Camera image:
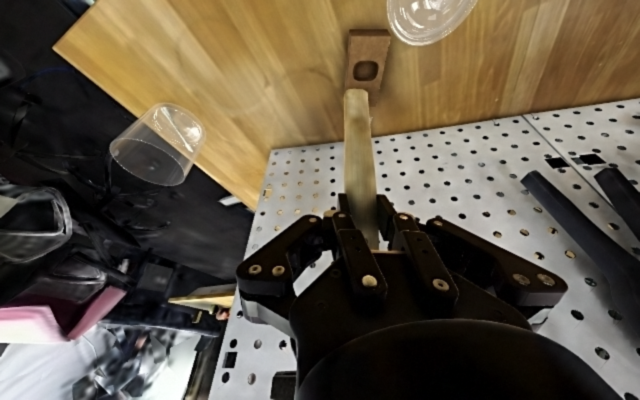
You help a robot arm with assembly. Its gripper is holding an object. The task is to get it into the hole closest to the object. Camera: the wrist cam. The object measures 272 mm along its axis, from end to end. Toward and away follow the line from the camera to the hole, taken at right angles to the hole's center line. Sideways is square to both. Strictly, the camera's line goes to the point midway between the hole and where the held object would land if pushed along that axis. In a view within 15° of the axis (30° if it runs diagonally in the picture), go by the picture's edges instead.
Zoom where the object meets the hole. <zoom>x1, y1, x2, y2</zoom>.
<zoom>270, 40, 420, 190</zoom>
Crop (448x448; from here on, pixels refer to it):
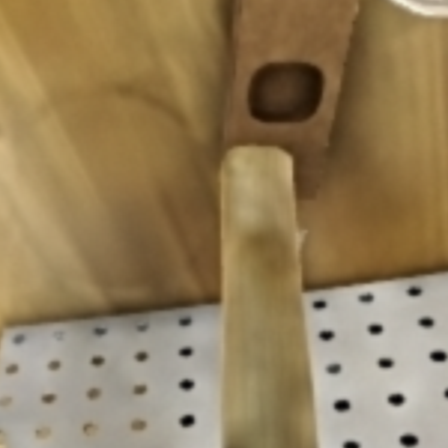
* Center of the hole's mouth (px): (285, 93)
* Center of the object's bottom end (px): (255, 167)
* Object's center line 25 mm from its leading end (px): (257, 210)
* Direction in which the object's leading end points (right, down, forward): [0.05, -0.89, 0.46]
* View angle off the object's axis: 36 deg
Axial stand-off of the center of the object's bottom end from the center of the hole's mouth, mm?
Hard to tell at this size: roughly 15 to 45 mm. A closer look would settle it.
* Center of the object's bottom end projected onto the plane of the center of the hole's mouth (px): (249, 130)
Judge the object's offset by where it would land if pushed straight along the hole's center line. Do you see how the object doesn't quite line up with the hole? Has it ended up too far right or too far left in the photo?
It's ended up too far left.
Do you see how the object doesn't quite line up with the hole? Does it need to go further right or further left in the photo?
It needs to go further right.
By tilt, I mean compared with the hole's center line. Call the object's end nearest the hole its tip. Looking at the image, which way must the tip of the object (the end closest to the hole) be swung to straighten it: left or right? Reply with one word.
left
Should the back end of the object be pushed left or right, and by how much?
Right, 5°
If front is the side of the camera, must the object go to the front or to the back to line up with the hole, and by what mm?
To the front, 9 mm.
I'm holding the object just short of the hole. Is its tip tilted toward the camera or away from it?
Toward the camera.
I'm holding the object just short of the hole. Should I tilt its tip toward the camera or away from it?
Away from the camera.
